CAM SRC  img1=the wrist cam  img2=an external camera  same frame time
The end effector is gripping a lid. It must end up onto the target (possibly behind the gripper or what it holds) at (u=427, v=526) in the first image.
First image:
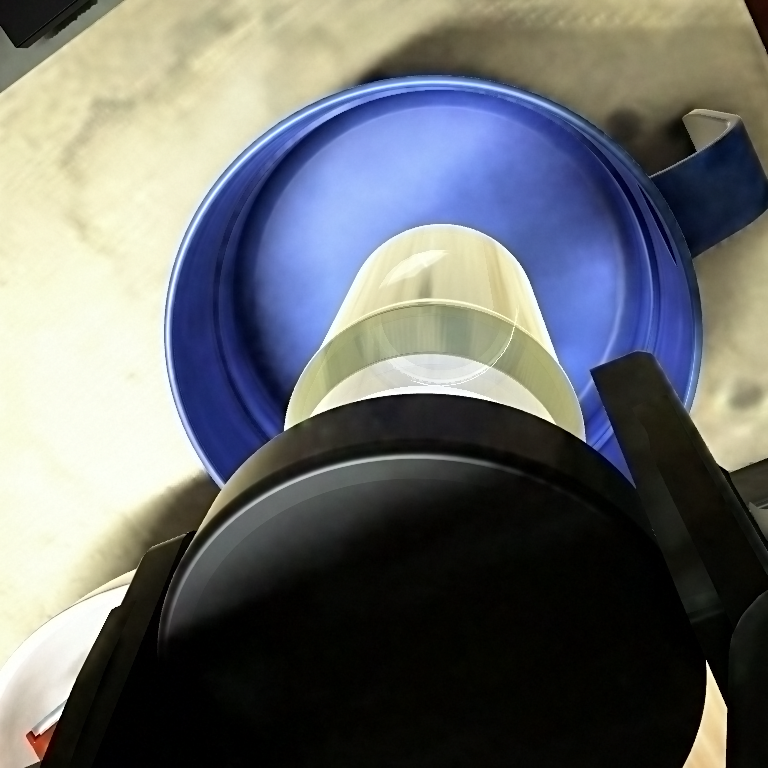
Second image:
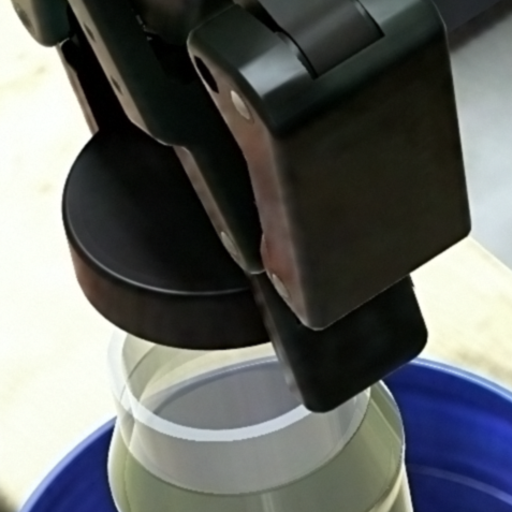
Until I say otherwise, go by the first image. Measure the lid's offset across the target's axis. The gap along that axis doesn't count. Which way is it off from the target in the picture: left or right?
Right
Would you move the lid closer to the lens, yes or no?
No
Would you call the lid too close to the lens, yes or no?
Yes
